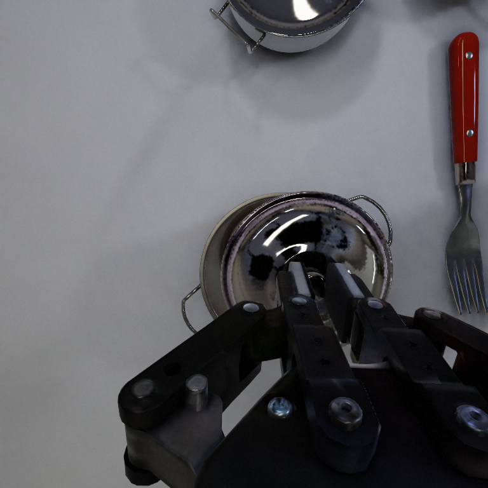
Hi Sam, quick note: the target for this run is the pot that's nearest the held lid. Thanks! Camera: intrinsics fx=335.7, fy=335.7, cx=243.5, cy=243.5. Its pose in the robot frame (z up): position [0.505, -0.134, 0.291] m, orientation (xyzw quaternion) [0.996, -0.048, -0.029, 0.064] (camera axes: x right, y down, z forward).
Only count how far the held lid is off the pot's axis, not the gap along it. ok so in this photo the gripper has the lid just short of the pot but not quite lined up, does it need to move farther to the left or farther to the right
farther to the left
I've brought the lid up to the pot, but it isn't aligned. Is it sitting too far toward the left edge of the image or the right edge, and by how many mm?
The right edge, 13.0 mm
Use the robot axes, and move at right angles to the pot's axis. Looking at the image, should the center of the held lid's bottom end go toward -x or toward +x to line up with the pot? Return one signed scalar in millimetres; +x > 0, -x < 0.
-13.0
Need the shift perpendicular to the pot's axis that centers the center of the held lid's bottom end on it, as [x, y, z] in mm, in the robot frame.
[-13.0, 0.3, 0.0]
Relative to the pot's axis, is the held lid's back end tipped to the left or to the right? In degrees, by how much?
Right, 2°
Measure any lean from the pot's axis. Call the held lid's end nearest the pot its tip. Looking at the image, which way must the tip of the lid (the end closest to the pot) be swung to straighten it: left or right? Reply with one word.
right
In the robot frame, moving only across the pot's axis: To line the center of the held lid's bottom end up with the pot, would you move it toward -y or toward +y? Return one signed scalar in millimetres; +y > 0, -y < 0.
0.3
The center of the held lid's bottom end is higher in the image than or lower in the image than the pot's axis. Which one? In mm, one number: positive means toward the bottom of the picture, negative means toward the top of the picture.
-1.0
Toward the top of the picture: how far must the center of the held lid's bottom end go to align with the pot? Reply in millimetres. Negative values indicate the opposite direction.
-1.0
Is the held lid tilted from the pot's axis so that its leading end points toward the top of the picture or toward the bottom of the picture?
Up
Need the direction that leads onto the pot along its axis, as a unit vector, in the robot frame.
[0.00, 0.00, -1.00]
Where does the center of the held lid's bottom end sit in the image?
(306, 277)
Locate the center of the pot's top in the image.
(282, 276)
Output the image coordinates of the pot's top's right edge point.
(367, 277)
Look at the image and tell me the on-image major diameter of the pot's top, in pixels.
168 px
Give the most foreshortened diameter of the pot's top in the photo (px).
161 px
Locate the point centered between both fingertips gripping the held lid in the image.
(312, 280)
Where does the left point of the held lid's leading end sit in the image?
(220, 277)
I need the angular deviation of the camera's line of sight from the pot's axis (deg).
13°
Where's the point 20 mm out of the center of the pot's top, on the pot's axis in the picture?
(284, 285)
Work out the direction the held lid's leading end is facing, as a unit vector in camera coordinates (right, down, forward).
[0.01, -0.20, 0.98]
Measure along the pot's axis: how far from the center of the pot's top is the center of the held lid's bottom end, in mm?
Hard to tell when looking along the axis: roughly 0 to 16 mm. A side view would help.
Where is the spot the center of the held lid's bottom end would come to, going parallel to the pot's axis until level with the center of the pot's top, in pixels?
(304, 275)
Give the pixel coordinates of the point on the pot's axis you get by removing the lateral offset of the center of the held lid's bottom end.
(282, 278)
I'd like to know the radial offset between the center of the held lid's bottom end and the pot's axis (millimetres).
13.0 mm
